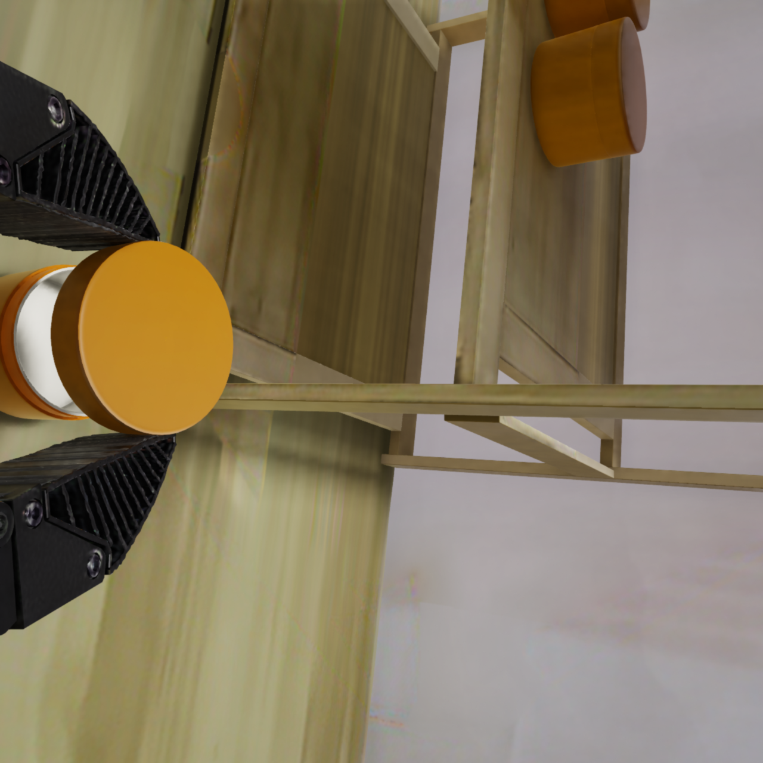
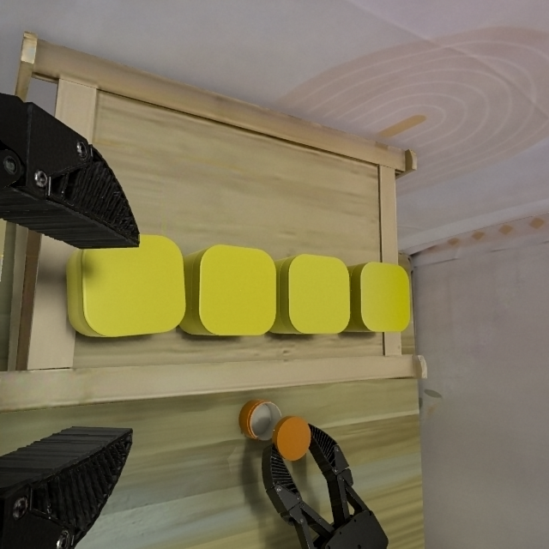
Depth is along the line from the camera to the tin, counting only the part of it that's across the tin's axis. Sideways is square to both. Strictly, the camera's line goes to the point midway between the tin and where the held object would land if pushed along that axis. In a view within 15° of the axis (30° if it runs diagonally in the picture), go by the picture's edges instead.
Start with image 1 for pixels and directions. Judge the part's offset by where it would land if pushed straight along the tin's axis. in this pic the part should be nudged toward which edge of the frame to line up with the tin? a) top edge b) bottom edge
a
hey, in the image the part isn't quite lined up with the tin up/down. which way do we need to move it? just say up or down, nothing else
up
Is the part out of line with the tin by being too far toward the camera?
Yes
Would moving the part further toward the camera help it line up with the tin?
No
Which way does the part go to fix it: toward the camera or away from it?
Away from the camera, 15 mm.
